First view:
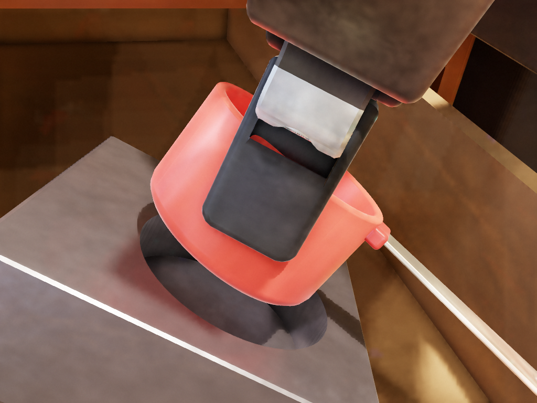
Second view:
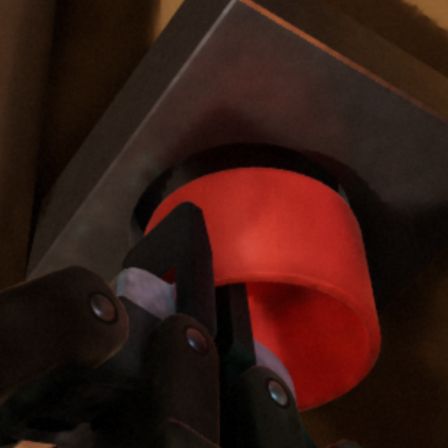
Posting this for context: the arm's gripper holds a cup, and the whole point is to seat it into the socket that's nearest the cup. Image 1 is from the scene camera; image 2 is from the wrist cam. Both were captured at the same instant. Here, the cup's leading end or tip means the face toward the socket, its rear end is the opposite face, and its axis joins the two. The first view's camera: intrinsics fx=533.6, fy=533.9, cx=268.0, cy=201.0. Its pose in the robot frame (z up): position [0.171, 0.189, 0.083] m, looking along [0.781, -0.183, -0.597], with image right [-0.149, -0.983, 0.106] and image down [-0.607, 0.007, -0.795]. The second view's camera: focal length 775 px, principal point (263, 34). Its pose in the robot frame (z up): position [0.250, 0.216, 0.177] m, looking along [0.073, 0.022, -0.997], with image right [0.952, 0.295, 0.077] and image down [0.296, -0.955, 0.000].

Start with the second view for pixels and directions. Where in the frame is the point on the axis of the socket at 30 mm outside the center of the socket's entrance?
(253, 327)

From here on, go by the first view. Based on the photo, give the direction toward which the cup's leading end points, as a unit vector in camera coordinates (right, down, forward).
[-0.62, 0.74, 0.26]

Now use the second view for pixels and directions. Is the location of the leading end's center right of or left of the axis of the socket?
right

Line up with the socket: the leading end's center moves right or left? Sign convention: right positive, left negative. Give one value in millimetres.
-2.6

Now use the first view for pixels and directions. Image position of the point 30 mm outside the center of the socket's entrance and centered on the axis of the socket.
(291, 182)

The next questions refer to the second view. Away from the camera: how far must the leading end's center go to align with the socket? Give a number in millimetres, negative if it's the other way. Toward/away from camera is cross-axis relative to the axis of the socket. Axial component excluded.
7.5

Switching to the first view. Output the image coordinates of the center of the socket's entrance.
(237, 272)

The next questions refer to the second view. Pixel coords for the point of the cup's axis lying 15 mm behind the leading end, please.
(253, 288)

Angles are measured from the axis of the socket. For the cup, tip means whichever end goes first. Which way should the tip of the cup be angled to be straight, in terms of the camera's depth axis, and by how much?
Away from the camera, 8°

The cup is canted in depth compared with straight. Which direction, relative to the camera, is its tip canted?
Toward the camera

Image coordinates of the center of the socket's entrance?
(241, 235)

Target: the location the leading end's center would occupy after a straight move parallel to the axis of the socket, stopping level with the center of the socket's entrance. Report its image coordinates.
(248, 210)

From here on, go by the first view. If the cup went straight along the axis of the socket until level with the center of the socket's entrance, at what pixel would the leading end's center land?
(212, 265)

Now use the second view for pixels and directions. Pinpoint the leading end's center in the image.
(252, 235)

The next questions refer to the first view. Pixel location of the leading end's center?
(228, 238)

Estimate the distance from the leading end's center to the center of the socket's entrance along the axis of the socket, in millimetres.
9.2
